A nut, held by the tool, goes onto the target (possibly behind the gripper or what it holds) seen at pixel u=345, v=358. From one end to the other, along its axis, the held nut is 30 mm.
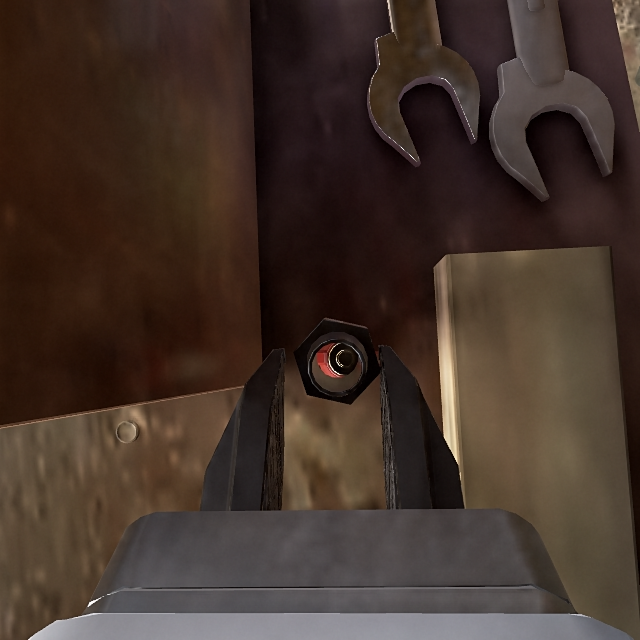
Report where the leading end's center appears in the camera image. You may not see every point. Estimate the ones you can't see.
(337, 356)
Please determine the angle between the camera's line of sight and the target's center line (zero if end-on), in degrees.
0.5°
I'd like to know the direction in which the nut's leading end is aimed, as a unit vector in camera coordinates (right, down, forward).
[0.04, -0.03, 1.00]
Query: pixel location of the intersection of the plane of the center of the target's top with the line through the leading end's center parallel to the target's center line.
(337, 356)
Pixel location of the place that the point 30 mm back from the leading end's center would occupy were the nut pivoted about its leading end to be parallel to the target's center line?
(335, 357)
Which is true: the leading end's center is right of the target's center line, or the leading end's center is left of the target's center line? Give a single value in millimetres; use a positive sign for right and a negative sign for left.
-2.3
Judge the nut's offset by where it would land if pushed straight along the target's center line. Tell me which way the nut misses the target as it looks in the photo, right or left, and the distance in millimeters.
Left, 2.3 millimeters
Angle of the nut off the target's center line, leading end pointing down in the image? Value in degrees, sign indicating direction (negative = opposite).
-5.1
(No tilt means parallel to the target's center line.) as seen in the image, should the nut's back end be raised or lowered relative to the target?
it should be raised.
